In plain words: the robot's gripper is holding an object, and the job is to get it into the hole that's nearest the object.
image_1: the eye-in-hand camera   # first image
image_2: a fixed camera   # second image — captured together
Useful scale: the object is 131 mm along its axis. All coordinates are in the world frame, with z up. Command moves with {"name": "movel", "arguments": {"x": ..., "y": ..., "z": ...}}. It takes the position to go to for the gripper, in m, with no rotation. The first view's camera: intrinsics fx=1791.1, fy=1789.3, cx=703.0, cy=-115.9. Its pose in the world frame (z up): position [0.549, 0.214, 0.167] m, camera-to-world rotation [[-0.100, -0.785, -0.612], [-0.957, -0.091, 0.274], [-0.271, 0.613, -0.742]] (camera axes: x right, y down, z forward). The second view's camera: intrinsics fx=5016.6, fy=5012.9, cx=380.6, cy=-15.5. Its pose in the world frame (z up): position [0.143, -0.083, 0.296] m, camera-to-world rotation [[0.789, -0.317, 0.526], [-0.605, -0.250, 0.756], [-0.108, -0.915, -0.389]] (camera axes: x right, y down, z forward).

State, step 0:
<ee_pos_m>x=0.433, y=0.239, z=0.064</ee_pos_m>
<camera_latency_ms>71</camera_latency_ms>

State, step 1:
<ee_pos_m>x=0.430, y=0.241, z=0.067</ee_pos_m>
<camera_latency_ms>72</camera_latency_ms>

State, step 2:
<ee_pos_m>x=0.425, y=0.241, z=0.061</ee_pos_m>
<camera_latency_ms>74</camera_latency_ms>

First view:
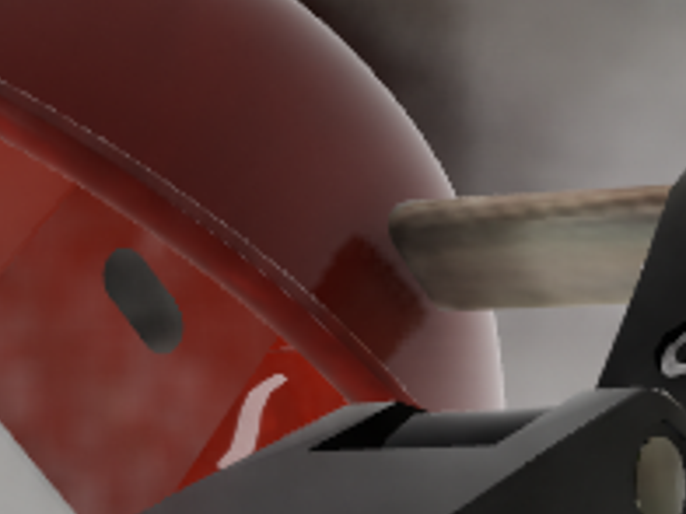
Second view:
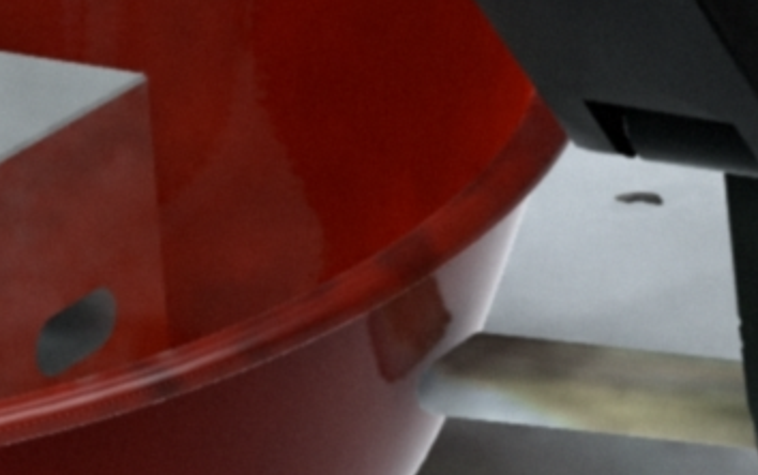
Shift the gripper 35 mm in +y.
{"name": "movel", "arguments": {"x": 0.425, "y": 0.276, "z": 0.061}}

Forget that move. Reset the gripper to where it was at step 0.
{"name": "movel", "arguments": {"x": 0.433, "y": 0.239, "z": 0.064}}

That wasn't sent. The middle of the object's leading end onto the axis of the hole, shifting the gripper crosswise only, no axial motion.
{"name": "movel", "arguments": {"x": 0.422, "y": 0.240, "z": 0.059}}
